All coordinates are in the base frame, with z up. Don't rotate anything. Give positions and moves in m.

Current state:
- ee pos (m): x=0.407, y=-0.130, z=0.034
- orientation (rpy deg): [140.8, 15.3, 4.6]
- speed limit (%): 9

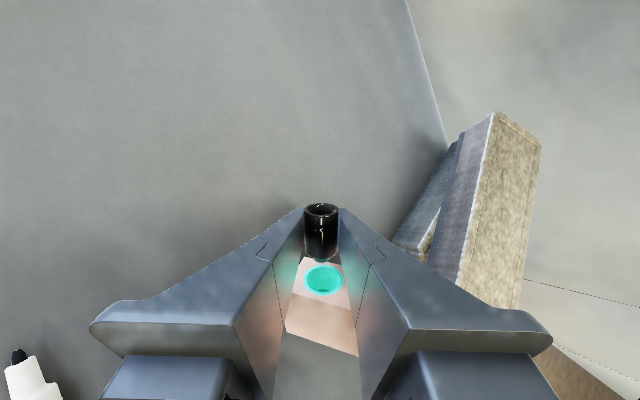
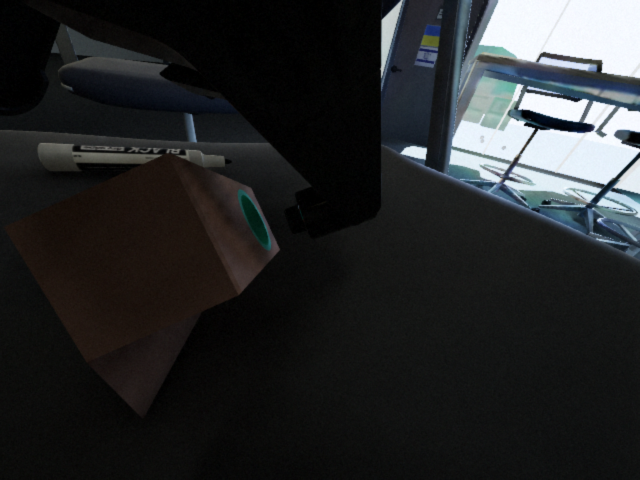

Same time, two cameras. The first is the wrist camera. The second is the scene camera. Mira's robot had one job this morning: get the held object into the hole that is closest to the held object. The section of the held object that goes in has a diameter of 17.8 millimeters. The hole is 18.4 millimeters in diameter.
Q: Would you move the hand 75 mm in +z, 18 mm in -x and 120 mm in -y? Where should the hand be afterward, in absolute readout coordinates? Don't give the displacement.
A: x=0.389, y=-0.250, z=0.109
